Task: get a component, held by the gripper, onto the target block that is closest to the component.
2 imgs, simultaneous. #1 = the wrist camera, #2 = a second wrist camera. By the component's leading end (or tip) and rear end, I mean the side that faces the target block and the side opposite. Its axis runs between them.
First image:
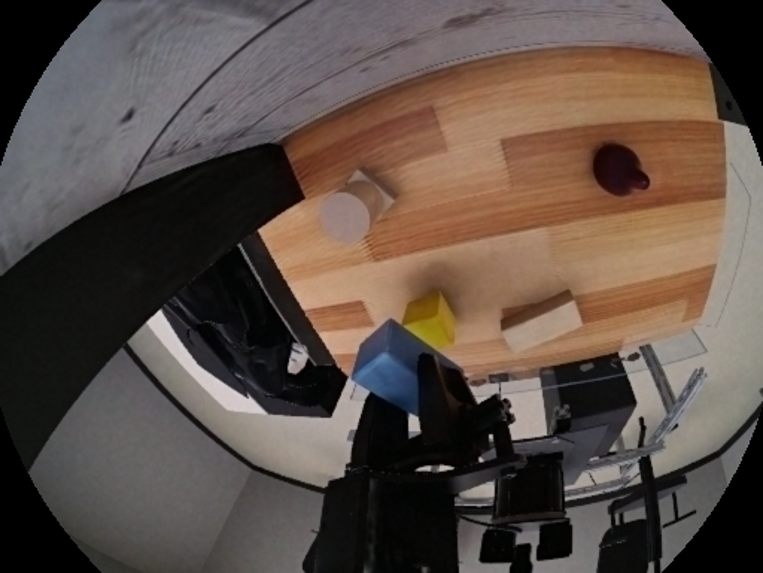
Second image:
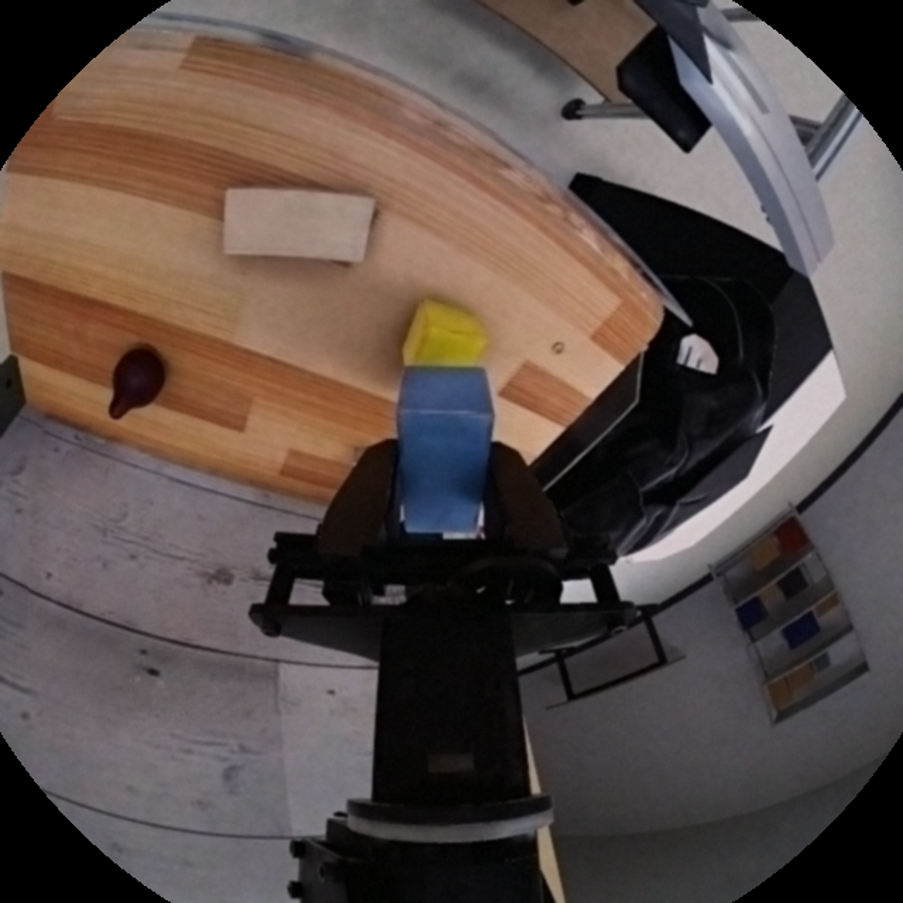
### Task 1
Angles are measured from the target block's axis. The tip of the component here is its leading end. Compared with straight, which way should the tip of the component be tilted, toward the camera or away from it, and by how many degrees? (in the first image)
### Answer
Toward the camera, 5°
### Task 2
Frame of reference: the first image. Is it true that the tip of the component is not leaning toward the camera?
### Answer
Yes
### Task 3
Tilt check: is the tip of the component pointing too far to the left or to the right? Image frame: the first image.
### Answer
left
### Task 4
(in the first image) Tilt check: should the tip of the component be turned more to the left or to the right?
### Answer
right
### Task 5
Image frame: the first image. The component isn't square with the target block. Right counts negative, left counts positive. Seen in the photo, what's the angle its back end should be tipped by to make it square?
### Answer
8°
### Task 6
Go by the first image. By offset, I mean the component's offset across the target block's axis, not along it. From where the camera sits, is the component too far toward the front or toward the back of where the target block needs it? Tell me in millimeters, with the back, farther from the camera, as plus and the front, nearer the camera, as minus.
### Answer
-12.5 mm
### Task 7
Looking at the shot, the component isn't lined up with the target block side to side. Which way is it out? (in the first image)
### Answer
Left
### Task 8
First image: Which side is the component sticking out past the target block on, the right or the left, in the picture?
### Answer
left
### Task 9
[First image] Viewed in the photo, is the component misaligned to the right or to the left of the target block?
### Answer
Left
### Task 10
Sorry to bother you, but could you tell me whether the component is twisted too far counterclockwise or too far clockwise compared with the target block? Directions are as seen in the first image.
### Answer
Counterclockwise
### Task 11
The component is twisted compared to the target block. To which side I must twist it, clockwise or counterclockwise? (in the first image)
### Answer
Clockwise
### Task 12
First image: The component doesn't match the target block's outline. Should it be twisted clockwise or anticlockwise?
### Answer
clockwise
